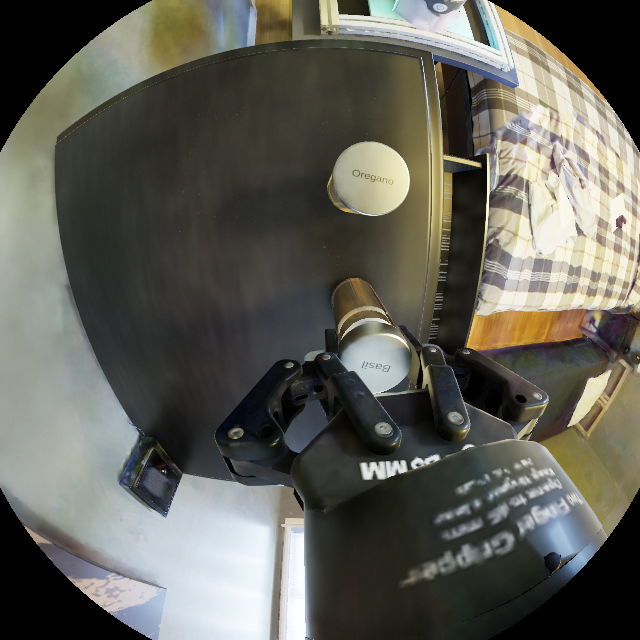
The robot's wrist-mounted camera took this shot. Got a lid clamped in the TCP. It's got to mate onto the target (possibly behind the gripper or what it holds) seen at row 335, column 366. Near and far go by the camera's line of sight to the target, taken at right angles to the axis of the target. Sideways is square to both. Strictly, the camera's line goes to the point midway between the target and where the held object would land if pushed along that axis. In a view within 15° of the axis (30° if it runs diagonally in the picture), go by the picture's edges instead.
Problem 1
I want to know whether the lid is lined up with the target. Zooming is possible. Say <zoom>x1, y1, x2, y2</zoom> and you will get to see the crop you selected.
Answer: <zoom>300, 280, 420, 400</zoom>
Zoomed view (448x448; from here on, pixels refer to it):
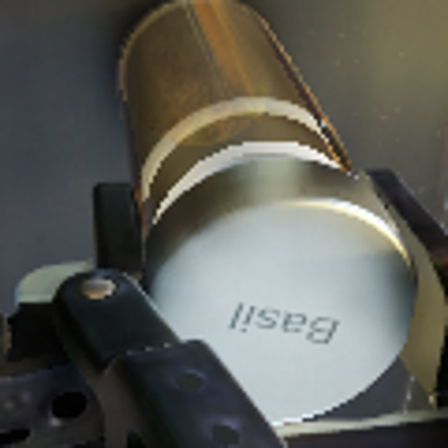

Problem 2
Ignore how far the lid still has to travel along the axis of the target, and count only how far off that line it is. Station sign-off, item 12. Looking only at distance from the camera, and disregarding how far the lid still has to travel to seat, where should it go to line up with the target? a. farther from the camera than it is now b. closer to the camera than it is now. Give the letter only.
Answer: a

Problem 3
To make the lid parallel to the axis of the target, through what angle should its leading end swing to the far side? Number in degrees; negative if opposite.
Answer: 1

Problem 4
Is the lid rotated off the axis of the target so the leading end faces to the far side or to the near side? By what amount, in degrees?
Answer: near side, 1°
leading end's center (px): (267, 273)
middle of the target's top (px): (247, 206)
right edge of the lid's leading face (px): (392, 228)
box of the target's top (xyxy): [137, 104, 353, 297]
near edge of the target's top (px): (213, 111)
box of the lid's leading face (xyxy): [135, 154, 395, 375]
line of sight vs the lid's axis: 37°
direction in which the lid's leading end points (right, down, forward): [-0.01, -0.45, 0.89]
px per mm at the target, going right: 5.1
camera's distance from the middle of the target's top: 18.1 cm
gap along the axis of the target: 28.9 mm
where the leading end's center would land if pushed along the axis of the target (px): (239, 190)
